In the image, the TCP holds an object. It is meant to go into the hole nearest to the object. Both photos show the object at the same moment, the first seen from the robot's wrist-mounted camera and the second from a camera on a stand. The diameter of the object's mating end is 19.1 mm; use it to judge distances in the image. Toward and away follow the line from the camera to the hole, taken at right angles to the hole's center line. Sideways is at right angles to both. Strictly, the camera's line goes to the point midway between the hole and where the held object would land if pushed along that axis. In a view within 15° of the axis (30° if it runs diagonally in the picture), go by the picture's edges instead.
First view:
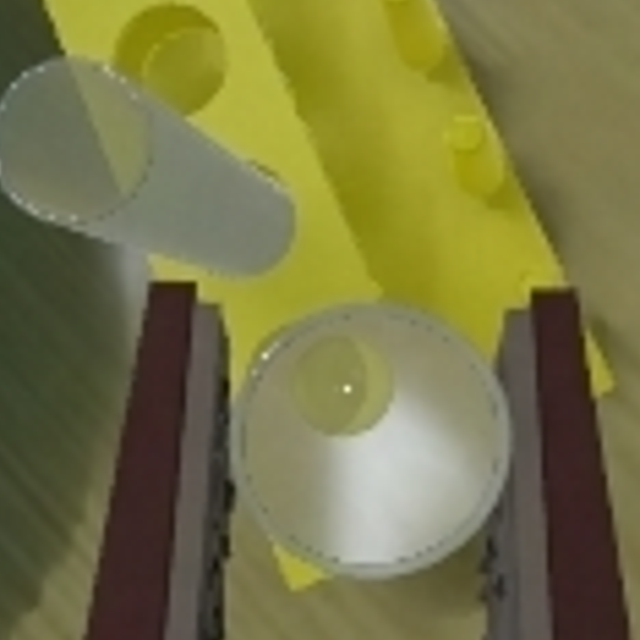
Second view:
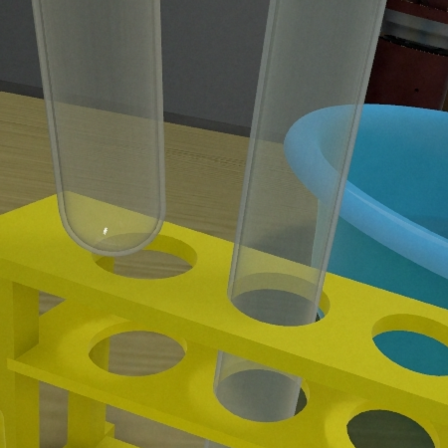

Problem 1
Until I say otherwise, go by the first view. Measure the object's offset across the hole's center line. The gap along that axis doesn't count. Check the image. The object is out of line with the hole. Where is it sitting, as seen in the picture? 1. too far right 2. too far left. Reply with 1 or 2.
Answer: 1

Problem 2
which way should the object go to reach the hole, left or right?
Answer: left

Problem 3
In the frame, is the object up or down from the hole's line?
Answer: It's down from the line in the frame.

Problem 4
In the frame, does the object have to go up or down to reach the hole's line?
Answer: It has to go up in the frame.

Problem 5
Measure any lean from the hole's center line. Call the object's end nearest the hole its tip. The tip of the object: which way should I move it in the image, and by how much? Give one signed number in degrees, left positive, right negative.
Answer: -7°

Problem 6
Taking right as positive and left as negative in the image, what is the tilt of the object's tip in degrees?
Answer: -7°
